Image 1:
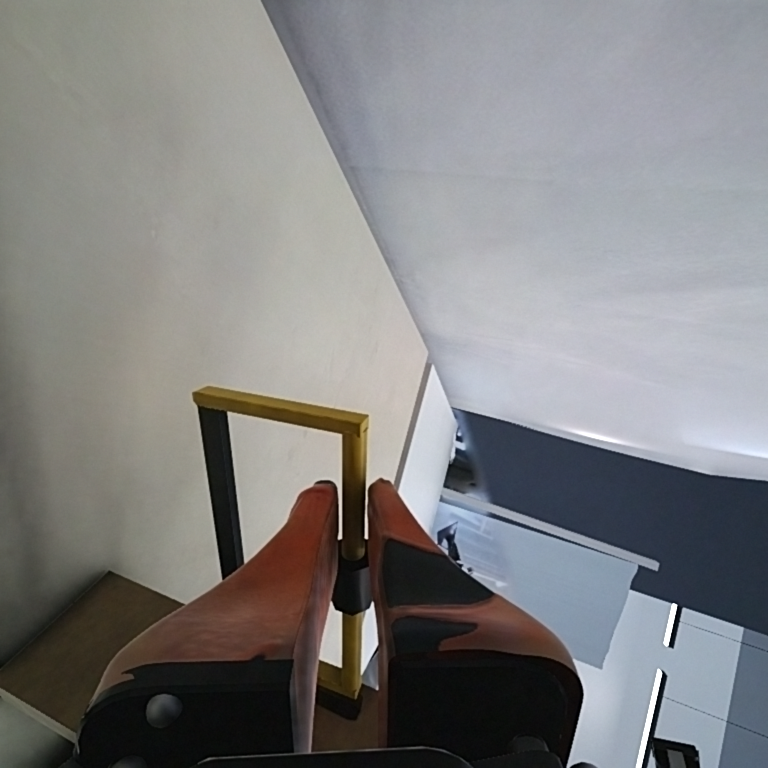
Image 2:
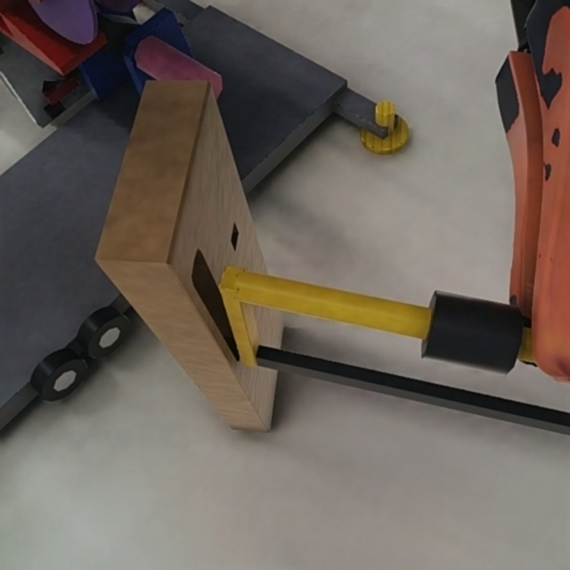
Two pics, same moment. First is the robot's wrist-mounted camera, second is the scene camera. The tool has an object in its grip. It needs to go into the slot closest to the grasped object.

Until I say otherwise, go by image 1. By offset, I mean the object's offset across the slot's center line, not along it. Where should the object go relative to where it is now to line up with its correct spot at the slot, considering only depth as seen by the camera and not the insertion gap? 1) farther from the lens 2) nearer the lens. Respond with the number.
2
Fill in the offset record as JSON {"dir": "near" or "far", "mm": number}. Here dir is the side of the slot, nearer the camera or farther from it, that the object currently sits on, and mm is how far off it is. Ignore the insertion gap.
{"dir": "far", "mm": 2.1}
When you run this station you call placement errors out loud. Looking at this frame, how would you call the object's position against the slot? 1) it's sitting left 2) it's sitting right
2
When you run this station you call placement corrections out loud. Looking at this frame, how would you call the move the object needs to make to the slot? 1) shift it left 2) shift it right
1
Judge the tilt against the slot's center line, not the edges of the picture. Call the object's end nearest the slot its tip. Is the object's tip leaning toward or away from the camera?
It's leaning toward the camera.
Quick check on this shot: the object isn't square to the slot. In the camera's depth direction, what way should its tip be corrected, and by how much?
Away from the camera, 8°
